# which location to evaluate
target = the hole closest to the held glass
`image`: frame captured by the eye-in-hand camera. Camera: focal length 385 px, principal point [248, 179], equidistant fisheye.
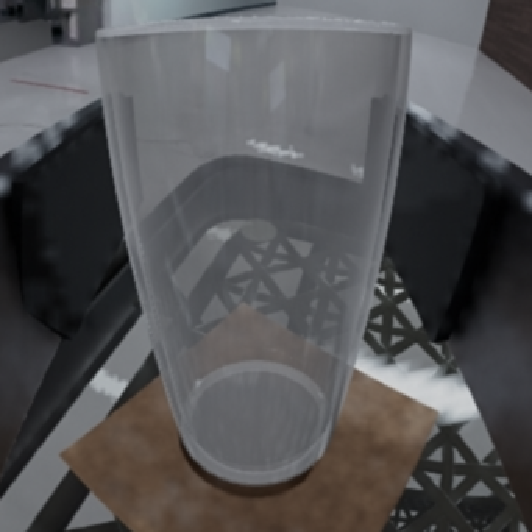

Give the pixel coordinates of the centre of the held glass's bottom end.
[256, 421]

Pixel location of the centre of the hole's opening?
[253, 427]

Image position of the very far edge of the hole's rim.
[270, 369]

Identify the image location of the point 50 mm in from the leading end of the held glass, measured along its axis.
[256, 321]

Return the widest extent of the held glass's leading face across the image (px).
151 px

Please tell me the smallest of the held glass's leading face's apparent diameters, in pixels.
121 px

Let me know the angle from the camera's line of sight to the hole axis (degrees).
23°

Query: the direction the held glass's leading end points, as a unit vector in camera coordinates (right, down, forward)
[0.02, 0.92, 0.38]

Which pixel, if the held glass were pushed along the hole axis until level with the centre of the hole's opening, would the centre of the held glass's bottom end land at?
[254, 428]

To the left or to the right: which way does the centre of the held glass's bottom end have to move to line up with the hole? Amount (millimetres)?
Left, 0.3 mm

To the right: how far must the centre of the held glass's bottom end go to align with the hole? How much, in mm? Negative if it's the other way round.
-0.3

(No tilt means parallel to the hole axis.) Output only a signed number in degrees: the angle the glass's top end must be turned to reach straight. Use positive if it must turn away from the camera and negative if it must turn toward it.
-7

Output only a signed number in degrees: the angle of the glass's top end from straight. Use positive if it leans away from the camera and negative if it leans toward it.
7

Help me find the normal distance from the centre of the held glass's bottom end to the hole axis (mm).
0.3 mm
